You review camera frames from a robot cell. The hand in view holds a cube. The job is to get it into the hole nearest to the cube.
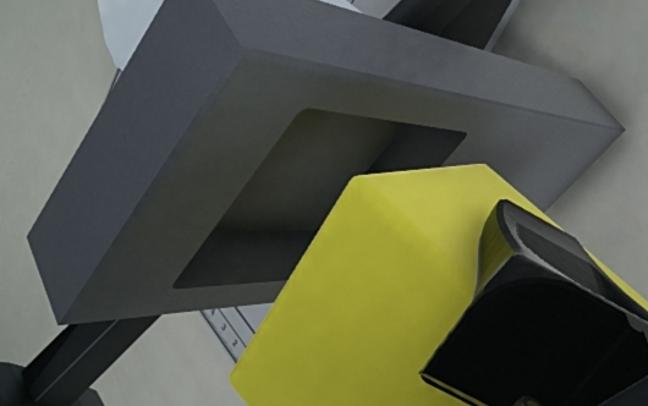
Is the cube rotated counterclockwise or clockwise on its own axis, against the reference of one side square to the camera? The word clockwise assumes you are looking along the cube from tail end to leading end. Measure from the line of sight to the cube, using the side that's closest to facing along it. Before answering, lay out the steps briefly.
Across its leading end, its midline runs from x=306, y=347 to x=426, y=165
Square to the camera, that would run from x=275, y=350 to x=447, y=175
So it's rolled about 30° counterclockwise
=> Counterclockwise
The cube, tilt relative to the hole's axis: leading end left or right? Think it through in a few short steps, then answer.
Leading end at x=363, y=260
20 mm back along its center line: x=419, y=317
If it were straight, that would be at x=404, y=327
The difference has a component of 17.9 px right
At about 4.26 px/mm, that's 17.9 / 4.26 = 4.2 mm
Its tail end leans asin(4.2 / 20) = 12° that way, so its leading end points left
=> Left
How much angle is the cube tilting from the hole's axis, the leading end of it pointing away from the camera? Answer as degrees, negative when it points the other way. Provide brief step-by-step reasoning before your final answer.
If it were straight, the cube would be seen about 66° from end-on
It's seen about 70° from end-on
Its tail end leans 70 - 66 = 4° away from the camera, so its leading end points towards the camera
=> -4
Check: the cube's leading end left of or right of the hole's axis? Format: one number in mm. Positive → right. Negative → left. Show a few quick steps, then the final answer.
Leading end at x=363, y=260, hole at x=327, y=206
Gap along the axis ≈ 18.1 mm
Pushed straight in, it lands at x=329, y=206
Its miss has a component of 1.7 px right
Scale that way ≈ 3.89 px/mm
Offset = 1.7 / 3.89 = 0.4 mm
=> 0.4
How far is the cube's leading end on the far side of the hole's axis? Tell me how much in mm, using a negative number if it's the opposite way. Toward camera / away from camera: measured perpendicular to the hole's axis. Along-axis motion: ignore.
0.3
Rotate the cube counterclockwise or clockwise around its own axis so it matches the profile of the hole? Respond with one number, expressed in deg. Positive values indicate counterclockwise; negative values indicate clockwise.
1
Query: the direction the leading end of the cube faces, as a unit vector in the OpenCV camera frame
[-0.69, -0.61, 0.40]
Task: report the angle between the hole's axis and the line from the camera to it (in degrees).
61 degrees
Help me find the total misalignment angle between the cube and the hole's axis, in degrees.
13 degrees
